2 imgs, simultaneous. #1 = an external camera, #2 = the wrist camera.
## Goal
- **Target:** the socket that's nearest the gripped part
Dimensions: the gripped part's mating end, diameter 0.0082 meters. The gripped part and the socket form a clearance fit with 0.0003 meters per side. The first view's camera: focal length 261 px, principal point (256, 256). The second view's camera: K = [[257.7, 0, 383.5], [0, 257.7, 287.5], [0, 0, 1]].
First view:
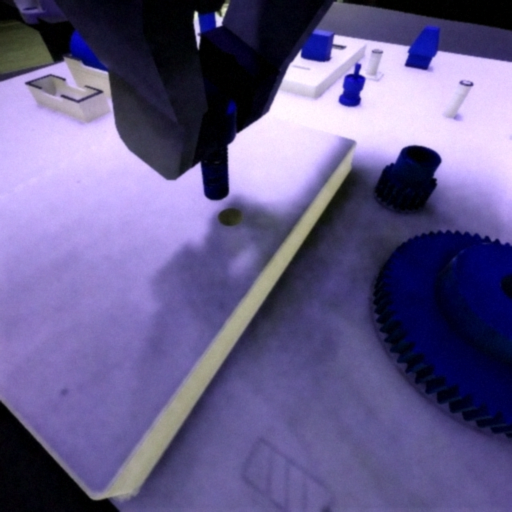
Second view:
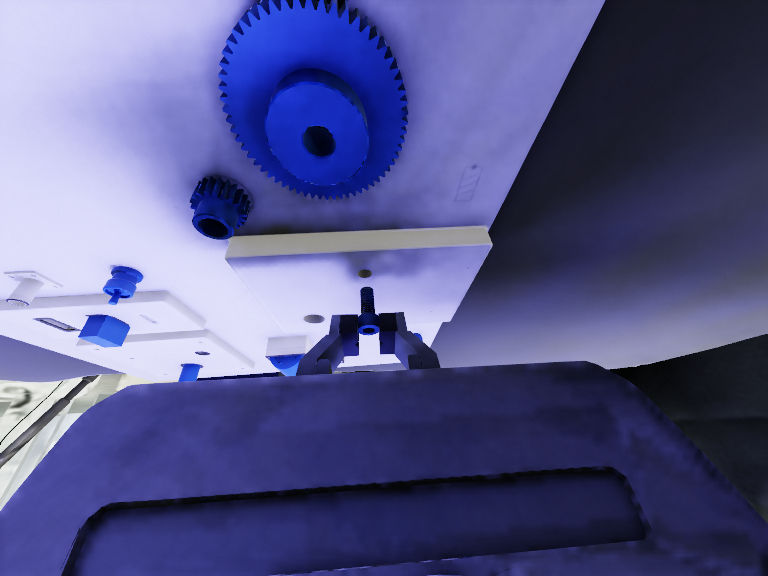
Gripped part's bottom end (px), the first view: (216, 193)
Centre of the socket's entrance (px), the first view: (230, 216)
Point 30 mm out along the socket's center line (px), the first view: (222, 135)
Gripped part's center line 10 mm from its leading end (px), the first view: (214, 167)
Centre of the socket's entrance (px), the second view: (364, 273)
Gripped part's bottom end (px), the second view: (366, 289)
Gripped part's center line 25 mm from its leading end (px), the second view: (368, 325)
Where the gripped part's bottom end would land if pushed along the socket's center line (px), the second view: (366, 277)
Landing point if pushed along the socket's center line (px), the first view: (219, 213)
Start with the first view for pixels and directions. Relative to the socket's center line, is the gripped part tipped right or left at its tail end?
Right
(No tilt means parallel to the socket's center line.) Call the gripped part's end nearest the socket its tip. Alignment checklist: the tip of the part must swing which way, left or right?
right
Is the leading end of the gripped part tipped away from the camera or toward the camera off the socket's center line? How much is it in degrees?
Away, 2°
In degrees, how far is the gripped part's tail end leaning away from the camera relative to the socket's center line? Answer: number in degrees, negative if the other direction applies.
-2
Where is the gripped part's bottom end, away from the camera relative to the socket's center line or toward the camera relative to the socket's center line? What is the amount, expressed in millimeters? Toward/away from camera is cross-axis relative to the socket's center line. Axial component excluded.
Away, 2.4 mm
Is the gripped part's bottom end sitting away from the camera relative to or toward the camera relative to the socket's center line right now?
Away
